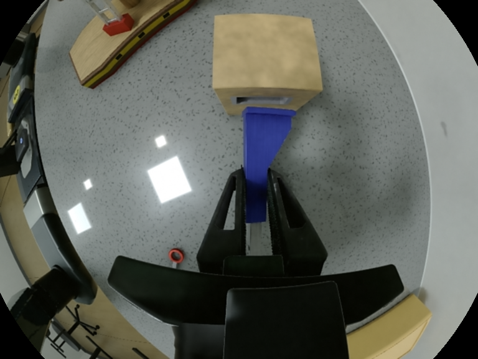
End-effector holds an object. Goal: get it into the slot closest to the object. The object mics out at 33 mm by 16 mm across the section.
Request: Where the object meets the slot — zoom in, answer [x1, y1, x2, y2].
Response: [120, 30, 370, 280]
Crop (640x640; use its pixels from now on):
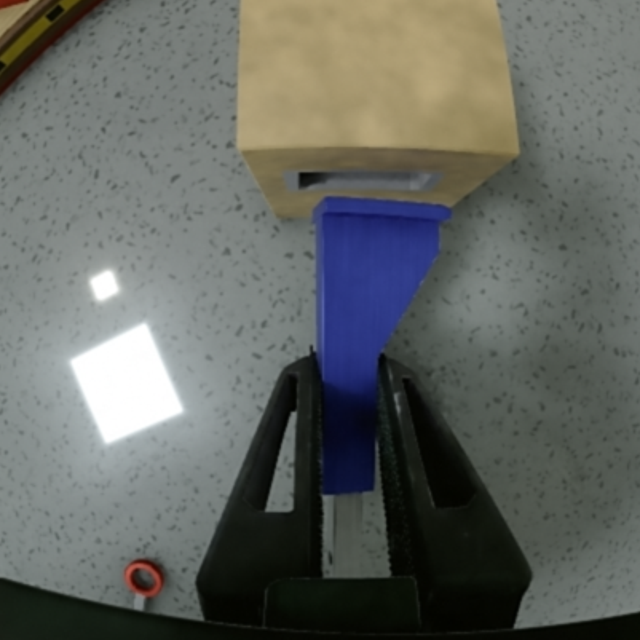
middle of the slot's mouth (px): (362, 180)
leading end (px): (381, 206)
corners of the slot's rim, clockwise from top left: (295, 172), (432, 173), (419, 190), (299, 189)
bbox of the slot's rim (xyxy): [295, 172, 432, 190]
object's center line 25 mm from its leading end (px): (382, 302)
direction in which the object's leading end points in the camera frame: [-0.01, -0.99, -0.16]
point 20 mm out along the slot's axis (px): (364, 255)
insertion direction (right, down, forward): [-0.02, -0.99, -0.16]
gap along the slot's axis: 7 mm
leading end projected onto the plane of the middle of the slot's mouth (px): (380, 179)

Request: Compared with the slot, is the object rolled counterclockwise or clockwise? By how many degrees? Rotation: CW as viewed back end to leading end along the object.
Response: 12° clockwise

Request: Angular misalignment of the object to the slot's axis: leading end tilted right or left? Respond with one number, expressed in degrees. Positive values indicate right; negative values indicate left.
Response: 0

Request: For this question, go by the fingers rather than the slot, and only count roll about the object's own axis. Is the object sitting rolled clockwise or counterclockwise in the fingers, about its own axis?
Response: clockwise
